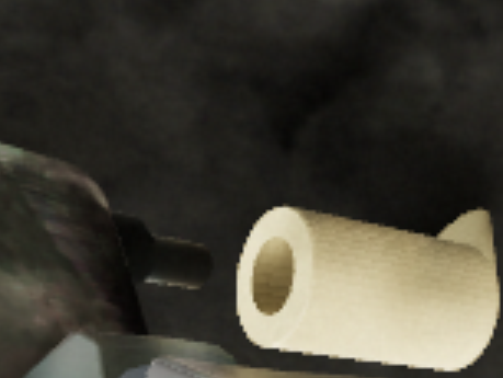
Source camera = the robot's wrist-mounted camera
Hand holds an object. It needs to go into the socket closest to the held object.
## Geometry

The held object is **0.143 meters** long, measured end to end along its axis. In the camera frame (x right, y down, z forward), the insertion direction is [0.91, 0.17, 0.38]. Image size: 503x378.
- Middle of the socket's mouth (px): (272, 275)
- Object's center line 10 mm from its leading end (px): (141, 256)
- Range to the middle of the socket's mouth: 14.9 cm
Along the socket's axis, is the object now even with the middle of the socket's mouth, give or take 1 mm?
No
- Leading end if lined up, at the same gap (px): (195, 262)
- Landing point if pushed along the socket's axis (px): (273, 279)
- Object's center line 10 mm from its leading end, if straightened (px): (129, 254)
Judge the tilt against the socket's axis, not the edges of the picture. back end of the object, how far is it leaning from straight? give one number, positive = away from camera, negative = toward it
-17°
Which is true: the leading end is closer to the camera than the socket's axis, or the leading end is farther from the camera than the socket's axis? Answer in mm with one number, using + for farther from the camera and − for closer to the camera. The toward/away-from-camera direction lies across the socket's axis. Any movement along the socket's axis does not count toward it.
-0.4
